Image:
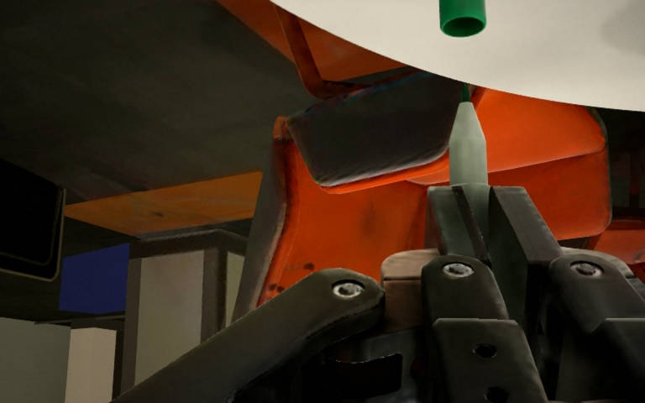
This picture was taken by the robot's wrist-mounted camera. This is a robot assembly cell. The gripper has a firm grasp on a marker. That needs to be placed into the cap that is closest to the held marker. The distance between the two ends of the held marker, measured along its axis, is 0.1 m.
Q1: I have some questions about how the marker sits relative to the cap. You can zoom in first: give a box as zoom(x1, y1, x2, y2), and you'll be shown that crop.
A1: zoom(300, 0, 570, 270)
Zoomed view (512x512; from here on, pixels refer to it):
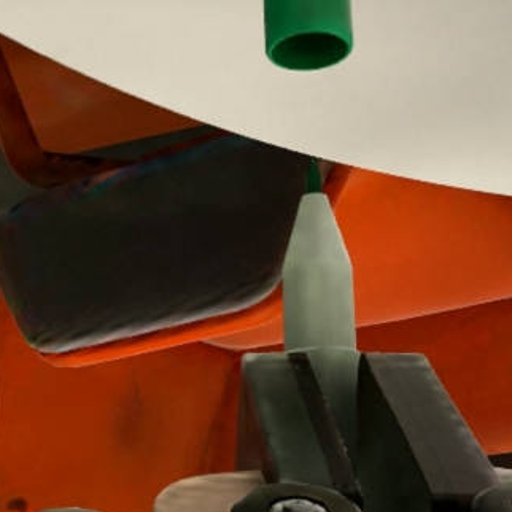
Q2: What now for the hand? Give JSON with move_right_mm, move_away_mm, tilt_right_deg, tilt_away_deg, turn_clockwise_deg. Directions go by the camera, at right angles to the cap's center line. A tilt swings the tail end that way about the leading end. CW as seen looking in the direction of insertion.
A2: {"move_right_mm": 0.2, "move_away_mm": -1.9, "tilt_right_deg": 0, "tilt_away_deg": -5, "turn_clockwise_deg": 0}
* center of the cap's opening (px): (309, 51)
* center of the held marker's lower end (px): (312, 157)
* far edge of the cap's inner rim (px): (310, 69)
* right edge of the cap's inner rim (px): (348, 48)
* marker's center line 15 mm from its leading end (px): (317, 276)
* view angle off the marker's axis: 71°
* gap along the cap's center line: 13.3 mm
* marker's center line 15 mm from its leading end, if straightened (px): (318, 272)
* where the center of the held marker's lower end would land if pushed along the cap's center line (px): (307, 58)
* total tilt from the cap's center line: 5°
